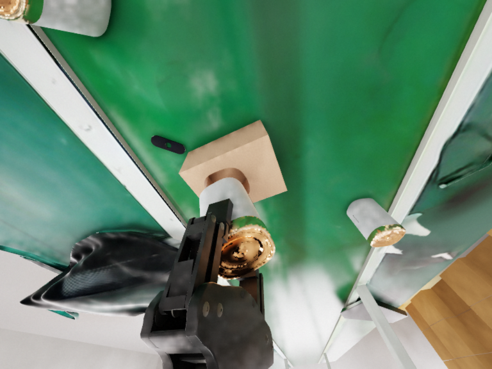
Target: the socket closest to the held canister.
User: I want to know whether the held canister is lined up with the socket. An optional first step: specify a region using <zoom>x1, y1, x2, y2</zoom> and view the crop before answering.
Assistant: <zoom>130, 110, 330, 310</zoom>
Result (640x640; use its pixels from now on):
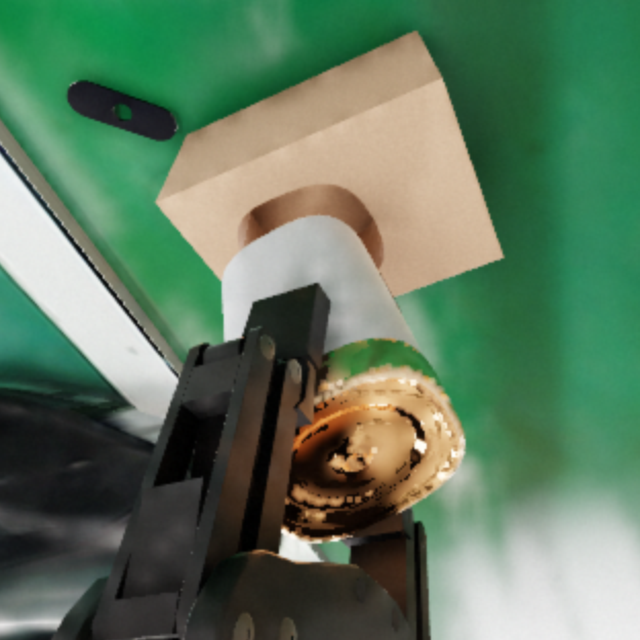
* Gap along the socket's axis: 24.3 mm

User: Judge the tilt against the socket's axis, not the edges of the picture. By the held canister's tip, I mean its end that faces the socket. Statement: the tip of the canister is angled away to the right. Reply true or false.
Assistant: false

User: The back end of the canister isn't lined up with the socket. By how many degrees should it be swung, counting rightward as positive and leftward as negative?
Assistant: -11°
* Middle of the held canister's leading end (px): (303, 283)
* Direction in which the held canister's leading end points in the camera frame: [-0.27, -0.47, 0.84]

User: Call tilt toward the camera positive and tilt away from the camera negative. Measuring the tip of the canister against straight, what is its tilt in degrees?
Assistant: -9°

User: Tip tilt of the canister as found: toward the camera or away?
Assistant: As found, the tip is tilted 9° away from the camera.

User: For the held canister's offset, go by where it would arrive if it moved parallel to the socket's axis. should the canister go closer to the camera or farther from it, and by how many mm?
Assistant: farther from the camera, 2.9 mm

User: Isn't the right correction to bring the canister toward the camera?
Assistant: No
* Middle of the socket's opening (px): (313, 246)
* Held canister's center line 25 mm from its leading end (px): (317, 328)
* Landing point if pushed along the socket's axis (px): (305, 240)

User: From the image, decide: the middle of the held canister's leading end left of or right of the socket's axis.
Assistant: Left

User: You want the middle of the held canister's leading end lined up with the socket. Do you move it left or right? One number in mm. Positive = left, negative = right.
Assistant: -3.0
